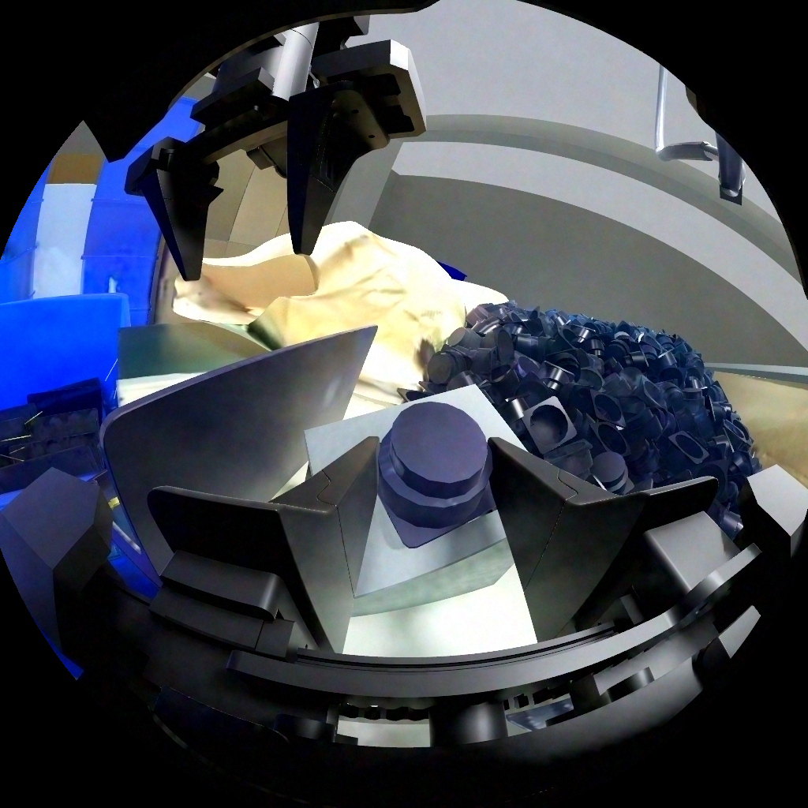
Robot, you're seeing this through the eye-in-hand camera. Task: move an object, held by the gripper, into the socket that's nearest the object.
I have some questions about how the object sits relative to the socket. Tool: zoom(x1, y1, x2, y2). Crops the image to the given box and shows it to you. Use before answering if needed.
zoom(260, 350, 570, 660)
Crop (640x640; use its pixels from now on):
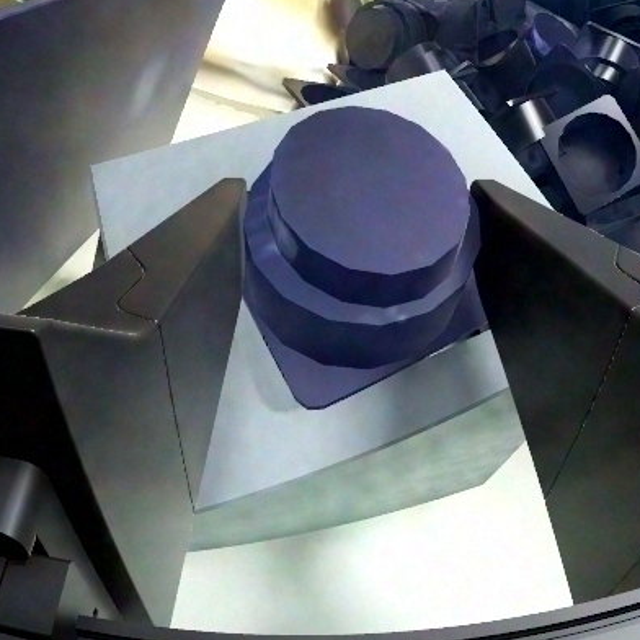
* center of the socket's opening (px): (341, 265)
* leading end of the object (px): (354, 274)
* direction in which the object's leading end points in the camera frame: [-0.01, 0.71, 0.70]
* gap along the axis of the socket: 1 mm
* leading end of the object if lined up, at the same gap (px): (341, 263)
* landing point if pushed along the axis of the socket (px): (353, 276)
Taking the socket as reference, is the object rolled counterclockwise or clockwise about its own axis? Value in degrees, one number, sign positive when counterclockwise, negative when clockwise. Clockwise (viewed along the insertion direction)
+5
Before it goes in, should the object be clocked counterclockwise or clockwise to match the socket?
clockwise
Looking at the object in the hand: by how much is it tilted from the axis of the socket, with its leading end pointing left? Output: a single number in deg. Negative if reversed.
+1
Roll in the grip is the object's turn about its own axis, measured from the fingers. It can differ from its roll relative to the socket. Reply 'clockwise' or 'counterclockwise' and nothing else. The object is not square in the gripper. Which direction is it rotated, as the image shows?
counterclockwise
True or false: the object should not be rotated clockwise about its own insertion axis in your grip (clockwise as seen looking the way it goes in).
False
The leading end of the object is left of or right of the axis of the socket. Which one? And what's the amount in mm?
3 mm right
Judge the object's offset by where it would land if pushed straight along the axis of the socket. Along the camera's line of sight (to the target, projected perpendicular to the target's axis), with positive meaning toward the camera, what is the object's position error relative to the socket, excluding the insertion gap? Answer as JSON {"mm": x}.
{"mm": 2}
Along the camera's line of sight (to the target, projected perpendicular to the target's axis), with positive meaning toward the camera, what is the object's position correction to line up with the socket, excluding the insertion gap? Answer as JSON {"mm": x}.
{"mm": -2}
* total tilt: 1°
